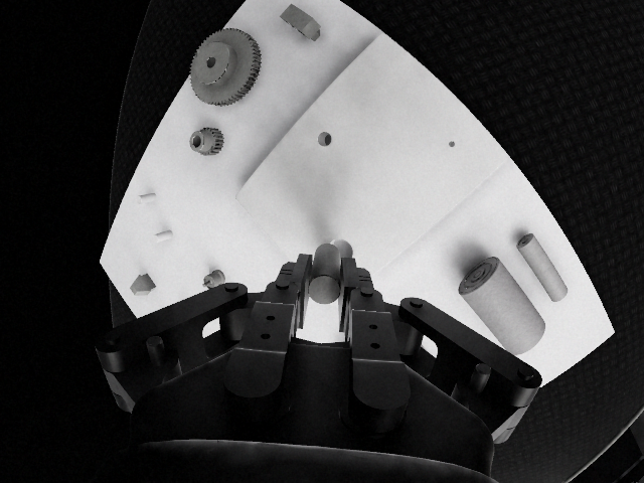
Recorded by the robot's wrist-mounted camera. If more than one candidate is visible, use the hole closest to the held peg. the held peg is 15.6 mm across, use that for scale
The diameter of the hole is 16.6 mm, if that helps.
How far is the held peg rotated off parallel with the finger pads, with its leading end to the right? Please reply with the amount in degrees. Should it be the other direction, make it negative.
0
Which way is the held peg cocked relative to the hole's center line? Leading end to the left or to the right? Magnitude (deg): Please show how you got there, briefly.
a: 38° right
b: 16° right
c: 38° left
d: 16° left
Leading end at (327, 255)
30 mm back along its center line: (325, 274)
If it were straight, that would be at (309, 271)
The difference has a component of 15.3 px to the right
At about 1.81 px/mm, that's 15.3 / 1.81 = 8.5 mm
Its tail end leans asin(8.5 / 30) = 16° that way, so its leading end points to the left
Answer: d
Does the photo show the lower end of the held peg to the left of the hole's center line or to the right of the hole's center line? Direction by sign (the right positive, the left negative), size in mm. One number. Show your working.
Leading end at (327, 255), hole at (340, 251)
Gap along the axis ≈ 10.9 mm
Pushed straight in, it lands at (332, 250)
Its miss has a component of 7.5 px to the left
Scale that way ≈ 1.49 px/mm
Offset = 7.5 / 1.49 = 5.0 mm
Answer: -5.0
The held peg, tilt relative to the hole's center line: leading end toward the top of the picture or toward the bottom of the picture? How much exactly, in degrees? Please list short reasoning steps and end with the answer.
Leading end at (327, 255)
30 mm back along its center line: (325, 274)
If it were straight, that would be at (309, 271)
The difference has a component of 1.5 px toward the bottom of the picture
At about 1.77 px/mm, that's 1.5 / 1.77 = 0.8 mm
Its tail end leans asin(0.8 / 30) = 2° that way, so its leading end points toward the top of the picture
Answer: up, 2°
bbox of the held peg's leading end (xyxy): [314, 243, 340, 266]
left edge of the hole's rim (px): (327, 250)
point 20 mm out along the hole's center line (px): (330, 261)
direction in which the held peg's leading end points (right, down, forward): [0.05, -0.29, 0.96]
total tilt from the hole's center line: 17°
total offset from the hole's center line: 5.0 mm
